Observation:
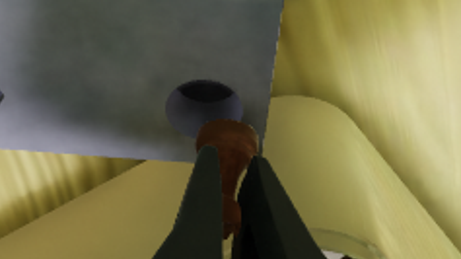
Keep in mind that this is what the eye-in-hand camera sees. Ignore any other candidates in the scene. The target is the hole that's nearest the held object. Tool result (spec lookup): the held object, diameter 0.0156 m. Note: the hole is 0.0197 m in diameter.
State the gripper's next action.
Tilt the held object's rear end 3 degrees right and 12 degrees toward the camera, pivoting on its leading end. Move the held object 6.2 mm left and 3.8 mm toward the camera. Then push it straight in.
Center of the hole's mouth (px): (203, 110)
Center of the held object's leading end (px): (227, 136)
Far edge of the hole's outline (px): (203, 139)
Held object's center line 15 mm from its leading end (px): (222, 191)
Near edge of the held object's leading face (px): (228, 118)
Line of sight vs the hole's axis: 41 degrees
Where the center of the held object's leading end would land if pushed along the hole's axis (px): (227, 123)
